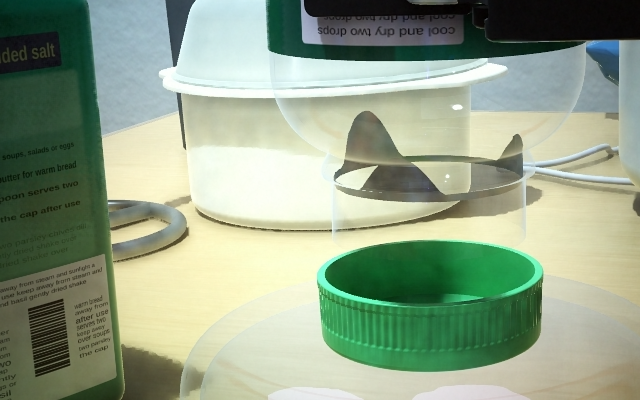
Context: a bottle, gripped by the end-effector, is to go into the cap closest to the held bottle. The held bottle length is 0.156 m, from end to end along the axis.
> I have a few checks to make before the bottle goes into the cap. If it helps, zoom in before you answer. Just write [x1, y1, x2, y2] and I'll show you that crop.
[230, 0, 620, 390]
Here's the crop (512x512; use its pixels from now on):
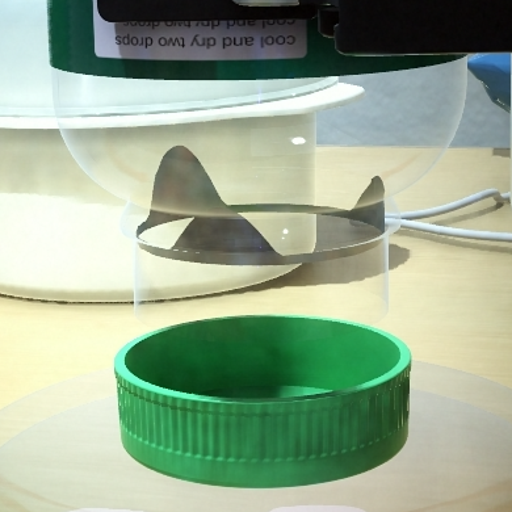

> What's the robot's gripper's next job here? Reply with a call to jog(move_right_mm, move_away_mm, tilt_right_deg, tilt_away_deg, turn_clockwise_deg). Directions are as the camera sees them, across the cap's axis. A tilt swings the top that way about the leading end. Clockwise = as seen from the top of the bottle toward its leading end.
jog(-0.2, 0.1, -1, 0, 0)

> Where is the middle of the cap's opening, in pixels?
(261, 356)

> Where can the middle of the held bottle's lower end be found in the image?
(260, 307)

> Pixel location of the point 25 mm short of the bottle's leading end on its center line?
(258, 184)

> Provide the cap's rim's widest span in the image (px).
277 px

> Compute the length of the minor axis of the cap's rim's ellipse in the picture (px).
77 px

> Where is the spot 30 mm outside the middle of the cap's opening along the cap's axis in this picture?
(256, 210)

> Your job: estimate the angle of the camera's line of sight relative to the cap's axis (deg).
74 degrees

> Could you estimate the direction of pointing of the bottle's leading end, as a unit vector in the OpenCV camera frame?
[0.04, 0.97, 0.23]

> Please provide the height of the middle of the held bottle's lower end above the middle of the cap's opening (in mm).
10.1 mm

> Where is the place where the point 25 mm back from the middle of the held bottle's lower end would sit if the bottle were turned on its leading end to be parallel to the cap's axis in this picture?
(256, 184)

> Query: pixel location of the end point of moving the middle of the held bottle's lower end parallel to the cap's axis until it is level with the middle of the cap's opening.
(262, 356)
